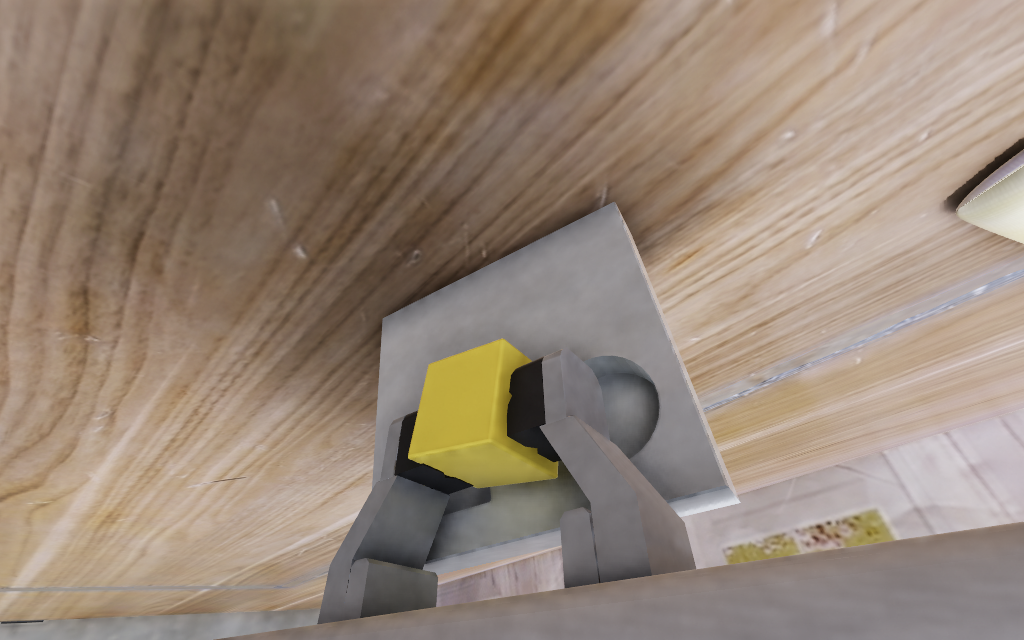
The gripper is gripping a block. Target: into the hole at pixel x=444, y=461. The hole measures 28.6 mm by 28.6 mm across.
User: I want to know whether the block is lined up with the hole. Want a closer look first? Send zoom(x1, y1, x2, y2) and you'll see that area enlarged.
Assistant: zoom(380, 210, 810, 640)
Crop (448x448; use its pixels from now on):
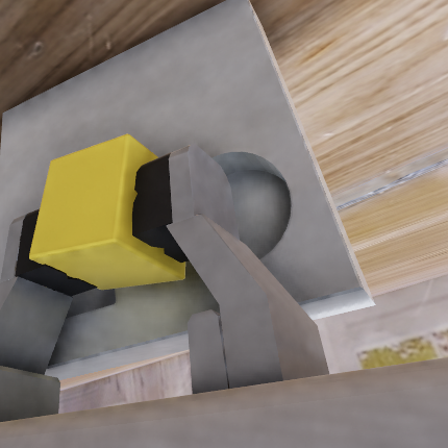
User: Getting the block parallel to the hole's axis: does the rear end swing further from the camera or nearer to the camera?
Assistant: nearer
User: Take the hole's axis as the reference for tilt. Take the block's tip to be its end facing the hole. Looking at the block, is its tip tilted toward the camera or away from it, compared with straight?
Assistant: toward
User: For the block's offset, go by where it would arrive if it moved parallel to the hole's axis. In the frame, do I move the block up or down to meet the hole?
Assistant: down
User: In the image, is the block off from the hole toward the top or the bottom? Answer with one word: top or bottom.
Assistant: top
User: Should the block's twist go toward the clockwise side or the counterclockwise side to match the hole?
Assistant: counterclockwise
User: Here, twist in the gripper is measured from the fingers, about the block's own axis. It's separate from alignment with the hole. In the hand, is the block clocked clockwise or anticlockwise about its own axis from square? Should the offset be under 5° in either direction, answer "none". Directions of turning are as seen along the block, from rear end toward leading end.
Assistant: clockwise
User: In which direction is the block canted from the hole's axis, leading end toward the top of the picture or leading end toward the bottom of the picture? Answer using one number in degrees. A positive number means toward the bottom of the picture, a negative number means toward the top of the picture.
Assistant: 1
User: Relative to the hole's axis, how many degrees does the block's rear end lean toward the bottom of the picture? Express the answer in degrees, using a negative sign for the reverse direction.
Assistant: -1
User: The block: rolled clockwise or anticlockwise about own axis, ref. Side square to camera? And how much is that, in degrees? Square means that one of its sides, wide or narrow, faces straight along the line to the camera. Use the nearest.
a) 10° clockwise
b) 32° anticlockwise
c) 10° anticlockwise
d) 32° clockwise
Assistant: b
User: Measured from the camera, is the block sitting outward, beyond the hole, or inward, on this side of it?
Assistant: Inward
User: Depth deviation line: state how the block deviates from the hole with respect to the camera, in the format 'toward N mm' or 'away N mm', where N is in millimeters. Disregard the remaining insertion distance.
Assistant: toward 22 mm
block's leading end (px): (145, 235)
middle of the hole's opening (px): (66, 262)
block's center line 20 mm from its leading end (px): (92, 203)
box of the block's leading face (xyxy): [101, 180, 189, 291]
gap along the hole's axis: 3 mm
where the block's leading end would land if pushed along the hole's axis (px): (150, 238)
